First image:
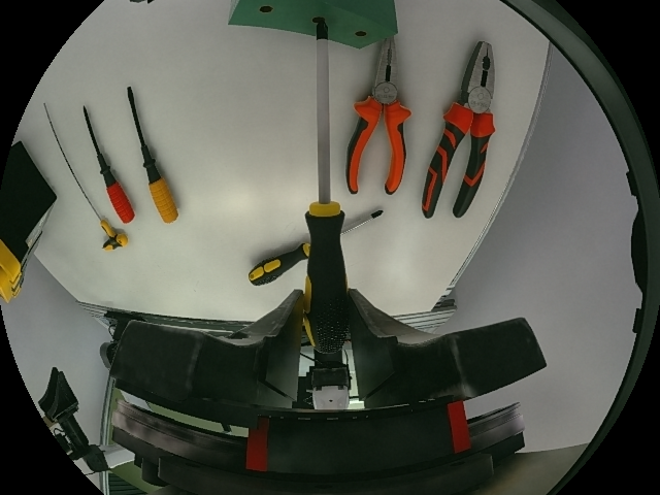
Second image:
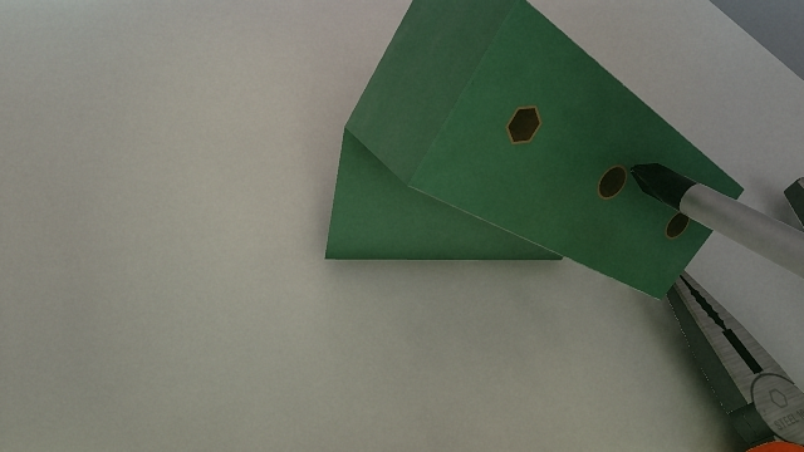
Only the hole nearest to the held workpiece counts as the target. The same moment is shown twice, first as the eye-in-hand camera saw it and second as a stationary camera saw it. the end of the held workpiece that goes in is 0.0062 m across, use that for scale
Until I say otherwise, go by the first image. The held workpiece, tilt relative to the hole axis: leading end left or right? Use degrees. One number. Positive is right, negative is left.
0
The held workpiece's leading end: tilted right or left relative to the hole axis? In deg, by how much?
0°
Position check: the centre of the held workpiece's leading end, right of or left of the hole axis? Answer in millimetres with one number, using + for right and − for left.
+2
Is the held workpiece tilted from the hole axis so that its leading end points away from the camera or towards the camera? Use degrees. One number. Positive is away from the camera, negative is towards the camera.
-1
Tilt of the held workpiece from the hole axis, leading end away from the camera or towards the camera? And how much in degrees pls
Towards, 1°
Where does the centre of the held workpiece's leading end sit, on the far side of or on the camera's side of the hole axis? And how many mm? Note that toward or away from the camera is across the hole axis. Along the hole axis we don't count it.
Camera's side, 4 mm
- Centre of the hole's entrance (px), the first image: (318, 20)
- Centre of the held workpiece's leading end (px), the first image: (322, 20)
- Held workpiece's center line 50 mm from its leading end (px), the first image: (322, 102)
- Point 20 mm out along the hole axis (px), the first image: (318, 48)
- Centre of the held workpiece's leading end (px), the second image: (633, 169)
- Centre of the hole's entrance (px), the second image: (612, 182)
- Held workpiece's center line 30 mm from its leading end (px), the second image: (772, 239)
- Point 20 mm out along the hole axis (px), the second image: (691, 225)
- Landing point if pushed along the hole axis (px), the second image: (622, 163)
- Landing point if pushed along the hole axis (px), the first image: (321, 16)
